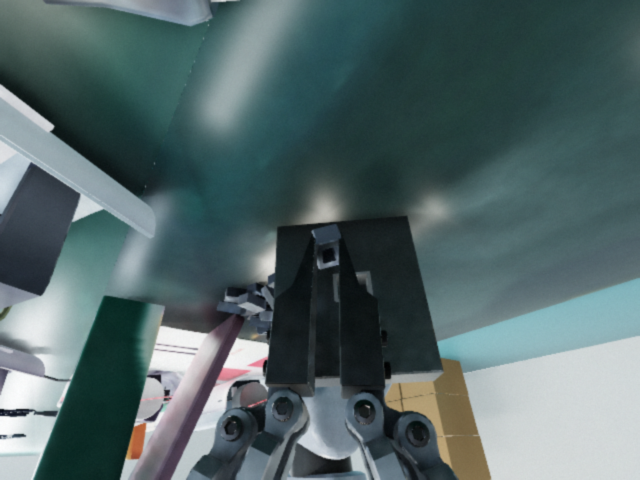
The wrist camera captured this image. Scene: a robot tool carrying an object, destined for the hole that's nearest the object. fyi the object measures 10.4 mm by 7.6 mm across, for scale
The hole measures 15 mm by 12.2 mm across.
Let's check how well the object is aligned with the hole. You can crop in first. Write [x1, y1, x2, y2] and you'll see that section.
[260, 190, 380, 310]
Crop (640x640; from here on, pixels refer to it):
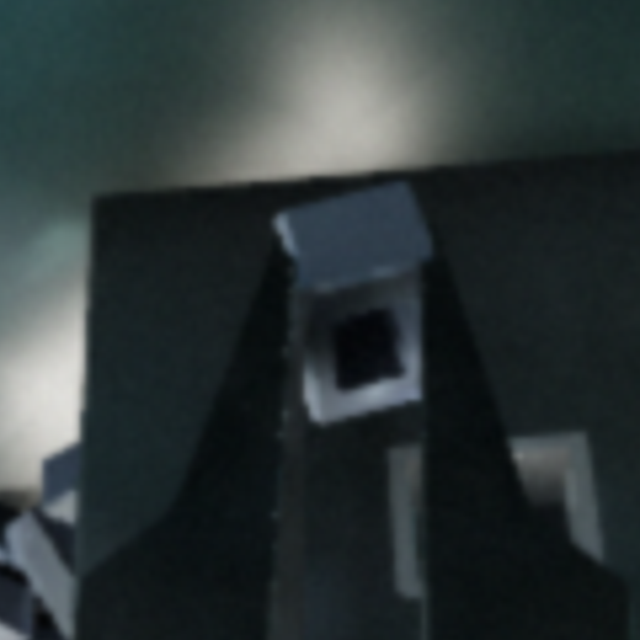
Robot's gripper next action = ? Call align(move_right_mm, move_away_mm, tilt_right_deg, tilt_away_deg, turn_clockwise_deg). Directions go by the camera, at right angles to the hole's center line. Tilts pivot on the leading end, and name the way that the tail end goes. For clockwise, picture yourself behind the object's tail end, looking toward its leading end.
align(10.1, -4.4, -3, -1, 14)
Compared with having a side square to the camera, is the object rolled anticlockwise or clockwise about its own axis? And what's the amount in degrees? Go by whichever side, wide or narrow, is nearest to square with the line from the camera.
15 deg anticlockwise
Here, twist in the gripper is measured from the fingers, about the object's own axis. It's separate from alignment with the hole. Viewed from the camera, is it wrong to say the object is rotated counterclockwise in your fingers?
No
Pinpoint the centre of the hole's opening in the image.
(493, 514)
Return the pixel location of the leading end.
(362, 374)
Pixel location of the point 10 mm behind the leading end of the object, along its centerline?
(360, 307)
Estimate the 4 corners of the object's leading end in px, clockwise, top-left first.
(289, 353), (408, 321), (437, 395), (314, 429)
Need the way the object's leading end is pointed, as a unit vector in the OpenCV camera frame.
[0.04, 0.57, 0.82]
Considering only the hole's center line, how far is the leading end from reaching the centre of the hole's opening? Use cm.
1.97 cm
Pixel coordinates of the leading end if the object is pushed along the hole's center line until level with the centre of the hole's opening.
(379, 480)
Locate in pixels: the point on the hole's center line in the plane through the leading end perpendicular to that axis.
(491, 409)
